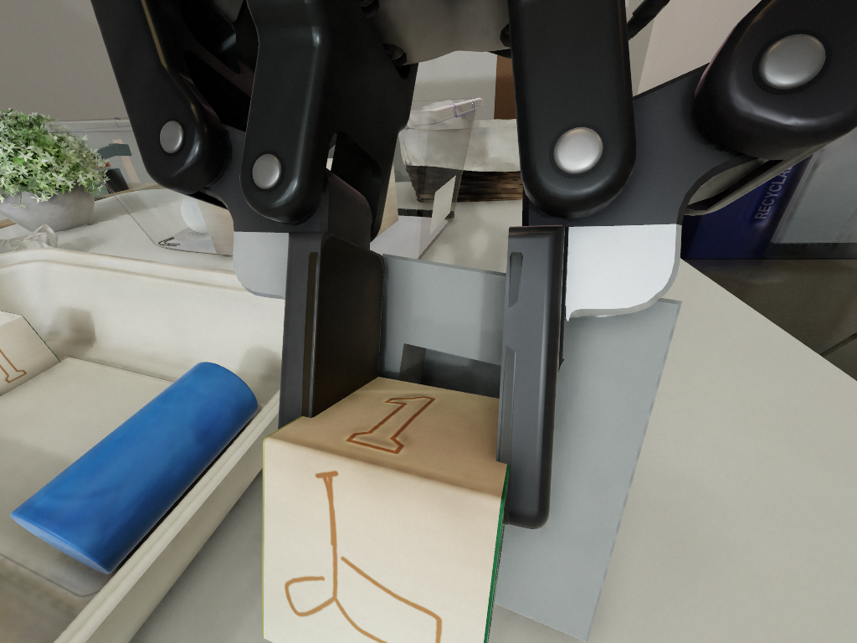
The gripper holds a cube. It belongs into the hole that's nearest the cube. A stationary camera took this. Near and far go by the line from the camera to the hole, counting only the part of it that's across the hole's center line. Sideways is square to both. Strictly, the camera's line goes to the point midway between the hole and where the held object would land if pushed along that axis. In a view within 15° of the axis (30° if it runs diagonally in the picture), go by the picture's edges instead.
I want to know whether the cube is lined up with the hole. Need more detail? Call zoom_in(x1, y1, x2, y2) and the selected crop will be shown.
zoom_in(240, 290, 590, 640)
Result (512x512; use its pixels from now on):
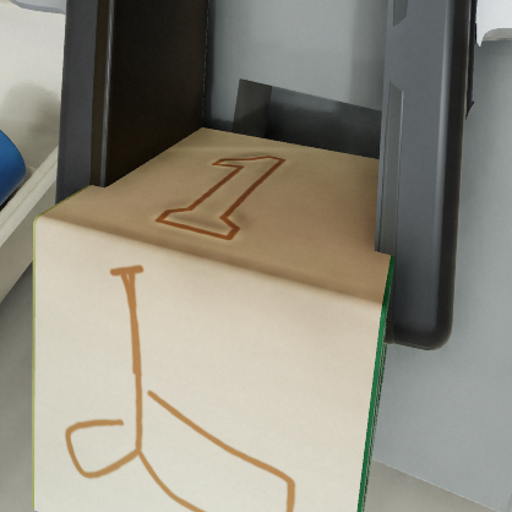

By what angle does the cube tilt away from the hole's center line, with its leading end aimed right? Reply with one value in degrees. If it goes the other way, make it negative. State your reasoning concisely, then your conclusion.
Leading end at (284,247)
20 mm back along its center line: (227,346)
If it were straight, that would be at (227,343)
The difference has a component of 1.4 px right
At about 10.34 px/mm, that's 1.4 / 10.34 = 0.1 mm
Its back end leans asin(0.1 / 20) = 0° that way
So: 0

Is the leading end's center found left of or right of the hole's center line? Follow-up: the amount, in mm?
2.0 mm left

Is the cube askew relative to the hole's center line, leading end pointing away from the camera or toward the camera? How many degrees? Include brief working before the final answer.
If it were straight, the cube would be seen about 32° from end-on
It's seen about 33° from end-on
Its back end leans 33 - 32 = 1° away from the camera, so its leading end points toward the camera
So: 1° toward

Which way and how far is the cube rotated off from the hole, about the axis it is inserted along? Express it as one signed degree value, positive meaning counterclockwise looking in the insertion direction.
+4°

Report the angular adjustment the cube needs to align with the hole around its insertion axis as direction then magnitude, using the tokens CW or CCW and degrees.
CW 4

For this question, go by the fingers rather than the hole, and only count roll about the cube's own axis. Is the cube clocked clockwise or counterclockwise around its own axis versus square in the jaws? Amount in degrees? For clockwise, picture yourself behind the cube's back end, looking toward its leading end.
3° clockwise

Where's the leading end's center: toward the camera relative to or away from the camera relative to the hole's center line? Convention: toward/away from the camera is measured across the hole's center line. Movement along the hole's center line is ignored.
Away

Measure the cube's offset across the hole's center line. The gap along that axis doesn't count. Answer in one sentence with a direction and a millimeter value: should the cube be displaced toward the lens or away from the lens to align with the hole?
It should be displaced 5.7 mm toward the lens.

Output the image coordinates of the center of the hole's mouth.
(324,206)

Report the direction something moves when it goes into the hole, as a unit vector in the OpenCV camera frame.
[0.30, -0.11, 0.95]

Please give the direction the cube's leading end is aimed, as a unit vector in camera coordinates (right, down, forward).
[0.30, -0.13, 0.95]

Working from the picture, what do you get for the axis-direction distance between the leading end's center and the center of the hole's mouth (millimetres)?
5.3

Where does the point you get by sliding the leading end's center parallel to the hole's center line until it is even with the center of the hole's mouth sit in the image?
(294,230)
